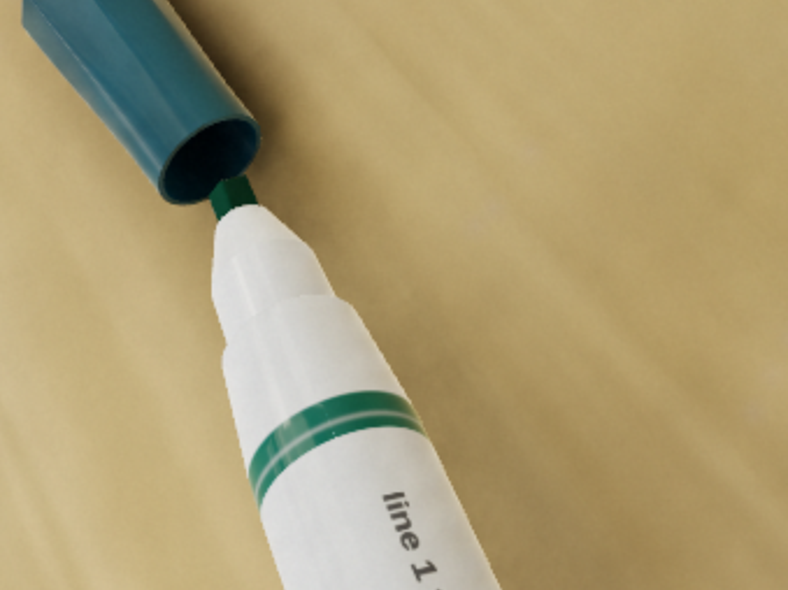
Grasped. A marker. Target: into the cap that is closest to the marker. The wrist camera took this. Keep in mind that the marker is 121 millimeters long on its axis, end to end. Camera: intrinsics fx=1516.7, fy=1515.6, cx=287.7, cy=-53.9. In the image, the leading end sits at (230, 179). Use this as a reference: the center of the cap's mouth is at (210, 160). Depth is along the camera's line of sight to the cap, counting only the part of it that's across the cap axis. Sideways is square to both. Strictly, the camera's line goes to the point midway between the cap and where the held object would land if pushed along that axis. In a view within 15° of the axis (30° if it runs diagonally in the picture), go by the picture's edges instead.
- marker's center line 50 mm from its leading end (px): (386, 561)
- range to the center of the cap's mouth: 18.4 cm
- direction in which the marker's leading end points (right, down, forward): [-0.32, -0.59, 0.74]
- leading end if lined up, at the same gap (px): (233, 190)
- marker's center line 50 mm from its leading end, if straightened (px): (501, 527)
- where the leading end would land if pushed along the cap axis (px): (206, 149)
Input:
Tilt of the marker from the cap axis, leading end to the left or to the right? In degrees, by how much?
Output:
right, 12°
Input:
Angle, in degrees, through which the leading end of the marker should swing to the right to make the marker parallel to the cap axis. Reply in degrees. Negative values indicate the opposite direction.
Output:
-12
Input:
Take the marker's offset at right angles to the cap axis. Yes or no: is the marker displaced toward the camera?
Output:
Yes
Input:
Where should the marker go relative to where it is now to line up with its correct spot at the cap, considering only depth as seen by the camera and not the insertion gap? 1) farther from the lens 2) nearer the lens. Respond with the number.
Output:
1
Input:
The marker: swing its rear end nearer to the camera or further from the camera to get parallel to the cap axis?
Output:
further
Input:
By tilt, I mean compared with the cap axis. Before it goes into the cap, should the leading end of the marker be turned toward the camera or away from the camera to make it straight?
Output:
toward
